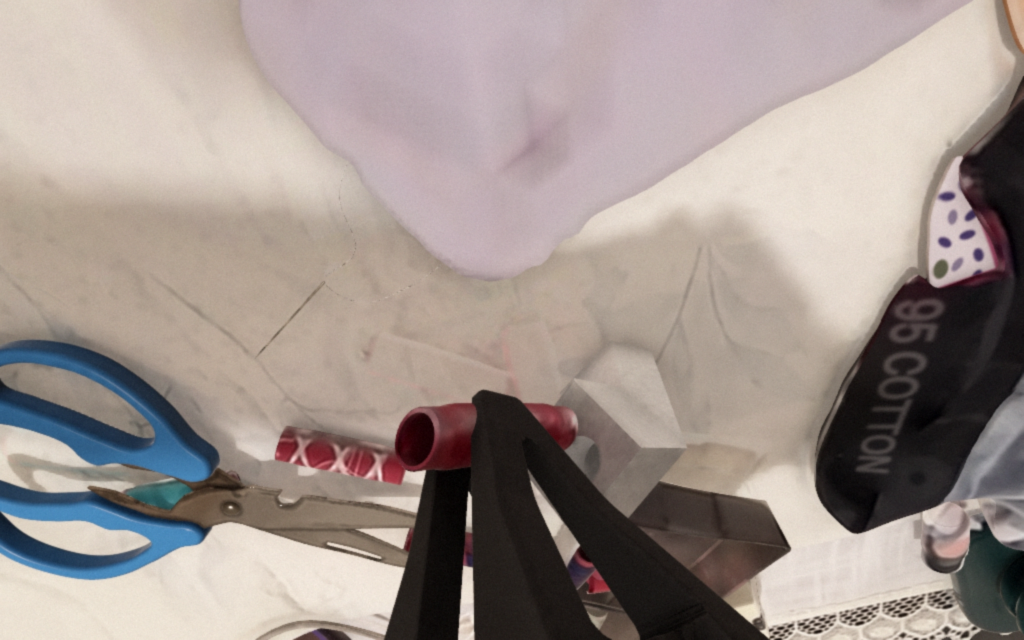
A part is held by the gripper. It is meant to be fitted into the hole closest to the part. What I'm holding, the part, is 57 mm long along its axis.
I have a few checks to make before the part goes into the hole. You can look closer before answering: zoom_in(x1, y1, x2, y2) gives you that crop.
zoom_in(370, 270, 660, 560)
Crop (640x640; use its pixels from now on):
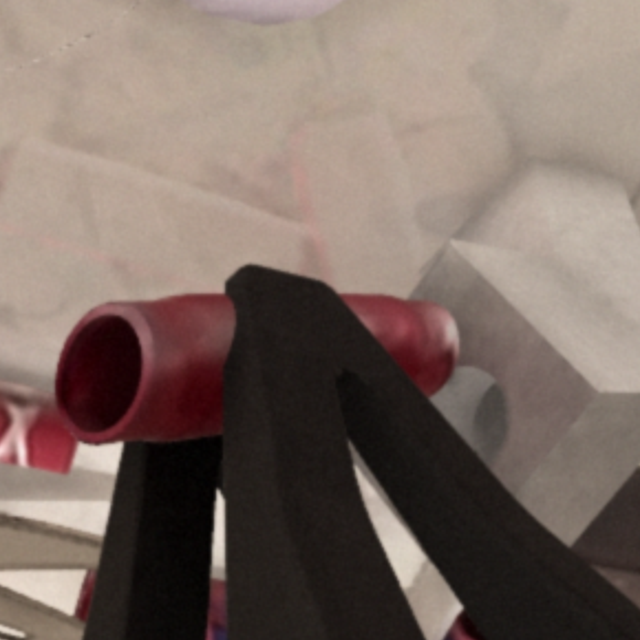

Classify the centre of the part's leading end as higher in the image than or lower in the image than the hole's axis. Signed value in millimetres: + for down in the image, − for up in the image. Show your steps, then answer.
Leading end at (416, 351), hole at (457, 425)
Gap along the axis ≈ 7.0 mm
Pushed straight in, it lands at (444, 353)
Its miss has a component of 72.1 px up in the image
Scale that way ≈ 7.4 px/mm
Offset = 72.1 / 7.4 = 9.7 mm
Answer: -9.7

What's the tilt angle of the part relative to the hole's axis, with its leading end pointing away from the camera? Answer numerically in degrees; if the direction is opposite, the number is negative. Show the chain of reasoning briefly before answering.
If it were straight, the part would be seen about 34° from end-on
It's seen about 33° from end-on
Its rear end leans 34 - 33 = 1° closer to the camera, so its leading end points farther from the camera
Answer: 1

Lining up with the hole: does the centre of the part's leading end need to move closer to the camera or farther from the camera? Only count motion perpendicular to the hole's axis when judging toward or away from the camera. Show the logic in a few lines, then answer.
Leading end at (416, 351), hole at (457, 425)
Gap along the axis ≈ 7.0 mm
Pushed straight in, it lands at (444, 353)
Its miss has a component of 12.2 px farther from the camera
Scale that way ≈ 6.15 px/mm
Offset = 12.2 / 6.15 = 2.0 mm
Answer: closer

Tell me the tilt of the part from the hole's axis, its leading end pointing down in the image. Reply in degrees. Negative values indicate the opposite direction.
-4

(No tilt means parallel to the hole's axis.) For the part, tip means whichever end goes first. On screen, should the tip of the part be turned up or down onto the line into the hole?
down

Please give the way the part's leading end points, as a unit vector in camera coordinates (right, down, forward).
[0.61, 0.12, 0.78]
